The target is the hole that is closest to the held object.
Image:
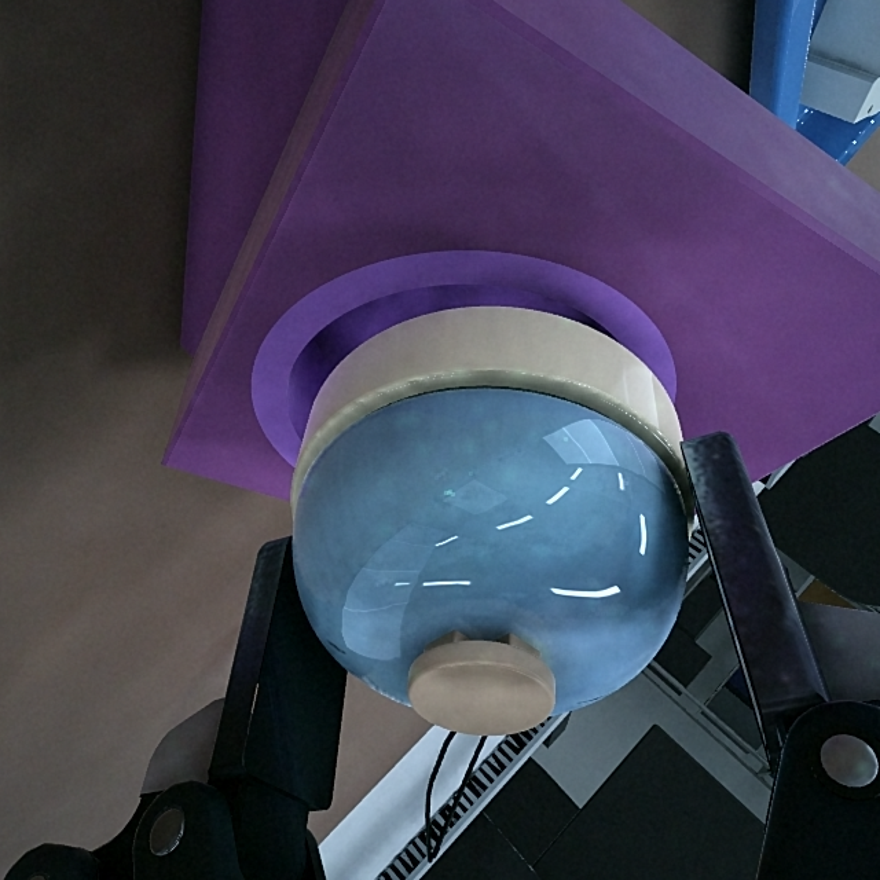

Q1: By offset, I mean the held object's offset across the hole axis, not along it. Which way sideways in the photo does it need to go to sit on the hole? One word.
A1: left
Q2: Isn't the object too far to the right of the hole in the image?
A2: Yes
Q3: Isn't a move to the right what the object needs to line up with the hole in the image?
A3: No
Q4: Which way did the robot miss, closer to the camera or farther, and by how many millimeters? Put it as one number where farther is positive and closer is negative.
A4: -3 mm
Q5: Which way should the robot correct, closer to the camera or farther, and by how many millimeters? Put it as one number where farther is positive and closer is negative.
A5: +3 mm
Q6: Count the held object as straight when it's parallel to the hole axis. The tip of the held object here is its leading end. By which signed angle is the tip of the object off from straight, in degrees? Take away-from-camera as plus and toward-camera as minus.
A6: +13°
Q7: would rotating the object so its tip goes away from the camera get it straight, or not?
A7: no
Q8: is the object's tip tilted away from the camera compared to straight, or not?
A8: yes
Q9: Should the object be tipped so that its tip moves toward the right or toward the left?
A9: Its tip should move toward the left.
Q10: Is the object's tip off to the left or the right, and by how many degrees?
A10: The right, 3°
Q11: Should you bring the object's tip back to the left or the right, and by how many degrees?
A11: The left, 3°
